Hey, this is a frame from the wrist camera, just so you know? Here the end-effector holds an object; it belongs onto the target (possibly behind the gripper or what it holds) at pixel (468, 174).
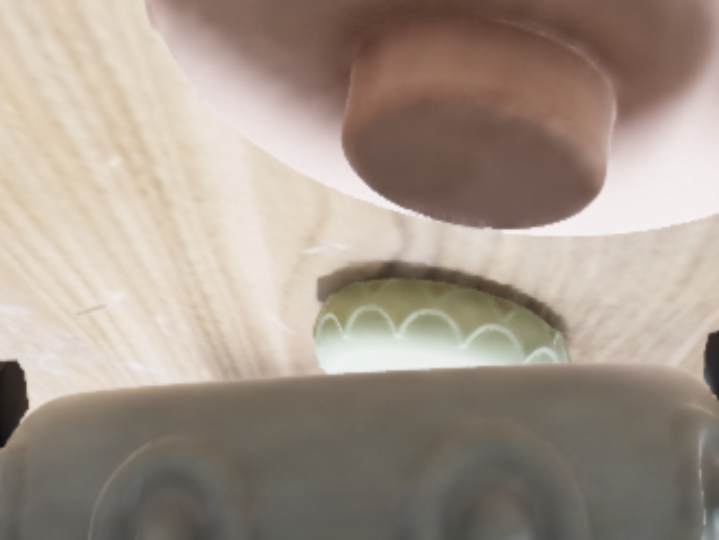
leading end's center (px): [365, 379]
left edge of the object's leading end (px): [48, 397]
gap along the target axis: 19.9 mm
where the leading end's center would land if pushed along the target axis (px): [406, 177]
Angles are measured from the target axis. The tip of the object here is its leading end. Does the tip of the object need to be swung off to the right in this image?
Yes.
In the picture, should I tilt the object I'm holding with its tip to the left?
No
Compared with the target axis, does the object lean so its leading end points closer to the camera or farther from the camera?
closer
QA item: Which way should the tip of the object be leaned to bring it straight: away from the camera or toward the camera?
The tip should be leaned 15° away from the camera.
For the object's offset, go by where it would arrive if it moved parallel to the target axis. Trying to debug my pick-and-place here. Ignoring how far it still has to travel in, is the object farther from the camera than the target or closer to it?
Farther
